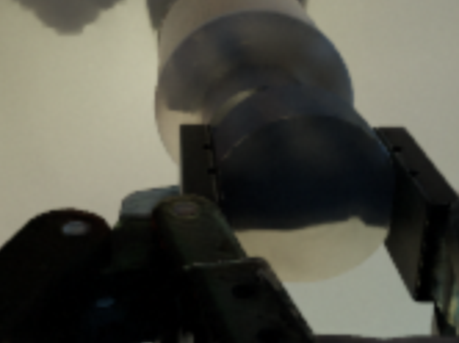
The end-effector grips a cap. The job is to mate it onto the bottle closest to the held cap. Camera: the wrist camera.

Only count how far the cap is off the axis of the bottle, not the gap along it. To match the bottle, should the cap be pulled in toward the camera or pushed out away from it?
Pushed out
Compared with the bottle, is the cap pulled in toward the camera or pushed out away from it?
Pulled in
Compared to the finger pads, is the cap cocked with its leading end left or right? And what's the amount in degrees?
0°
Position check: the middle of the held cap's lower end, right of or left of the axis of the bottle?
Right
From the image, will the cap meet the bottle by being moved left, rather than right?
Yes
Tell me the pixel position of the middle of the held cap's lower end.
(290, 161)
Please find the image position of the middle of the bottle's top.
(265, 144)
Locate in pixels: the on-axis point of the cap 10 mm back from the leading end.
(297, 182)
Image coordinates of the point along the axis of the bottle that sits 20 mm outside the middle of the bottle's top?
(276, 181)
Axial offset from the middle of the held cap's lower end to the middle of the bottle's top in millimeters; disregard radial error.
16.2 mm
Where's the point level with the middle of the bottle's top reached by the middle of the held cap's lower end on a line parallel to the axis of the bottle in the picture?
(280, 134)
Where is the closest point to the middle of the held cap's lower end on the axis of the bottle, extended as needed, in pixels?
(274, 173)
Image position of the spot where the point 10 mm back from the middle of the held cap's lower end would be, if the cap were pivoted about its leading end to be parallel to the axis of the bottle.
(297, 181)
